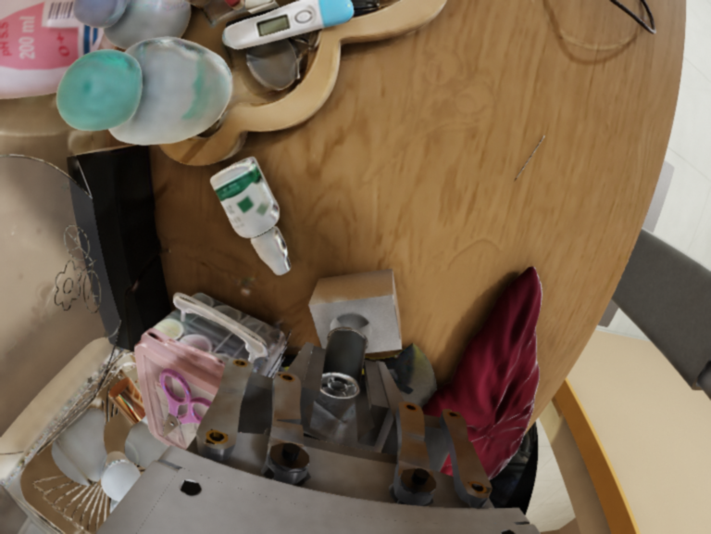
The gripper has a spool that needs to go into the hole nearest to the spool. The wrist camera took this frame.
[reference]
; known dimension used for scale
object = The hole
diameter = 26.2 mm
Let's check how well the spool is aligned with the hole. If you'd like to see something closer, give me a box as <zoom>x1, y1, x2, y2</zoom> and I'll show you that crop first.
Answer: <zoom>280, 280, 420, 420</zoom>
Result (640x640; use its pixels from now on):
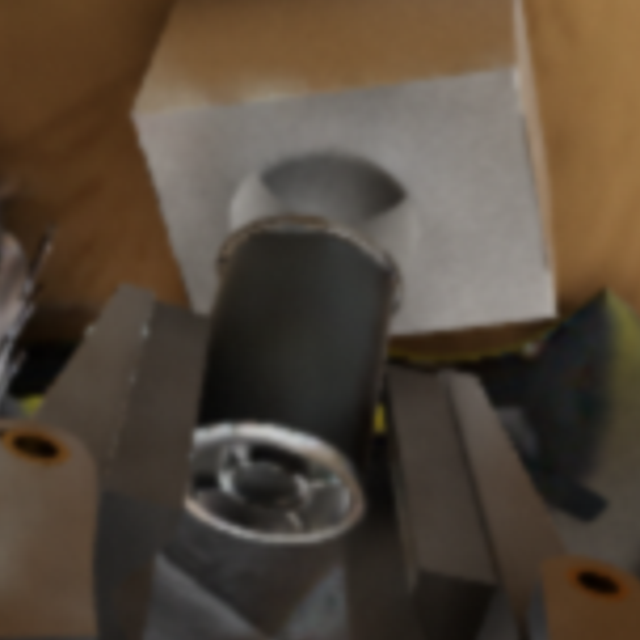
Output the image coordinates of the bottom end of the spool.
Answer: (309, 279)
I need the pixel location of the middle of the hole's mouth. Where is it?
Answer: (324, 229)
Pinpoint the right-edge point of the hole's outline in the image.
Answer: (417, 244)
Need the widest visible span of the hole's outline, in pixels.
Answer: 190
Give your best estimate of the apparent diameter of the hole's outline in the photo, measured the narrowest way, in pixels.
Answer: 153
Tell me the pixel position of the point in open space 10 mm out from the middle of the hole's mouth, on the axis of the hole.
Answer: (316, 272)
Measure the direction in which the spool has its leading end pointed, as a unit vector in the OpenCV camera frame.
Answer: [0.14, -0.60, 0.79]
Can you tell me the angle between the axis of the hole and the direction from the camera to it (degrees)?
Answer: 36
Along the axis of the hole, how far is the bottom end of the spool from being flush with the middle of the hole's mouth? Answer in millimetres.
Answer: 10.8 mm
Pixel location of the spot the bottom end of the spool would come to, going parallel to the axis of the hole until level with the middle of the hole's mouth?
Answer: (317, 231)
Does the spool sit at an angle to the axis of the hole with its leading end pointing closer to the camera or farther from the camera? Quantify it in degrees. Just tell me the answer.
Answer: 13 degrees closer
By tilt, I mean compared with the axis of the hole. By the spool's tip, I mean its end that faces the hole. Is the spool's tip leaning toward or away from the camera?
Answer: It's leaning toward the camera.
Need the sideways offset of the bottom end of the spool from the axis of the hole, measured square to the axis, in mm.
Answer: 1.0
